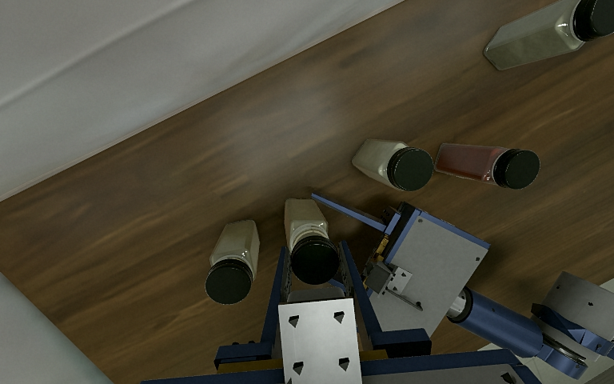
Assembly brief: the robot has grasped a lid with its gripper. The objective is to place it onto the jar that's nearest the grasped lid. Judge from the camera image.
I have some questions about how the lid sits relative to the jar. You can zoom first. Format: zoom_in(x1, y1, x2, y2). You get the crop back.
zoom_in(270, 210, 370, 310)
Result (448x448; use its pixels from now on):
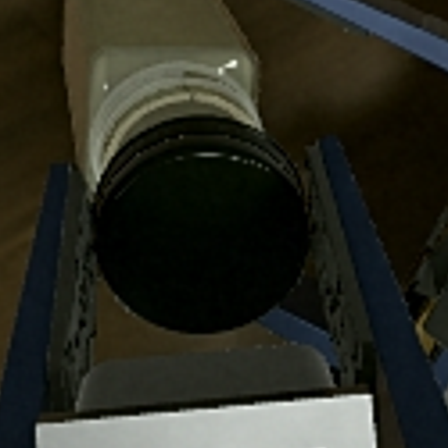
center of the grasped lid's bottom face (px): (199, 209)
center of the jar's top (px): (185, 169)
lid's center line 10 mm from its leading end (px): (202, 237)
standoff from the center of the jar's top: 17.5 mm
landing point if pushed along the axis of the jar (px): (184, 166)
